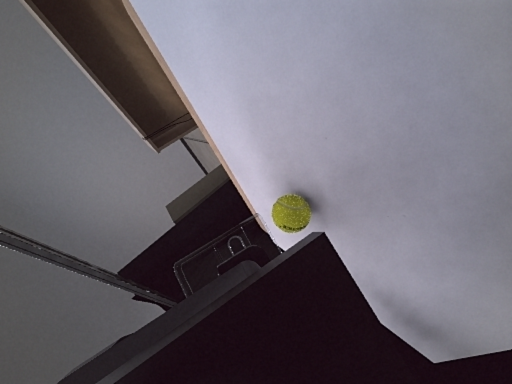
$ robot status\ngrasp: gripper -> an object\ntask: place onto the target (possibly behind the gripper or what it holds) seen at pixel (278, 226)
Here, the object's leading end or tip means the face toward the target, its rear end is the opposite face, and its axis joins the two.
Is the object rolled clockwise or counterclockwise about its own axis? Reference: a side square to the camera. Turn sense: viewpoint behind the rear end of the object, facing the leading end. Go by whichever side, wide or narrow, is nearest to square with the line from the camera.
clockwise
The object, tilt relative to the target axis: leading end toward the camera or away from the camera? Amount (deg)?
0 degrees
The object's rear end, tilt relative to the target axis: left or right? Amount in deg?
15 degrees left
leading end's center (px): (259, 247)
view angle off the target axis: 74 degrees
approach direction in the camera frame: [0.69, -0.64, 0.33]
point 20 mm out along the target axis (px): (270, 235)
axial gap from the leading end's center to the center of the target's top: 47.4 mm
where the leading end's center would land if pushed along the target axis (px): (279, 226)
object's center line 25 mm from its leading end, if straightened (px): (248, 260)
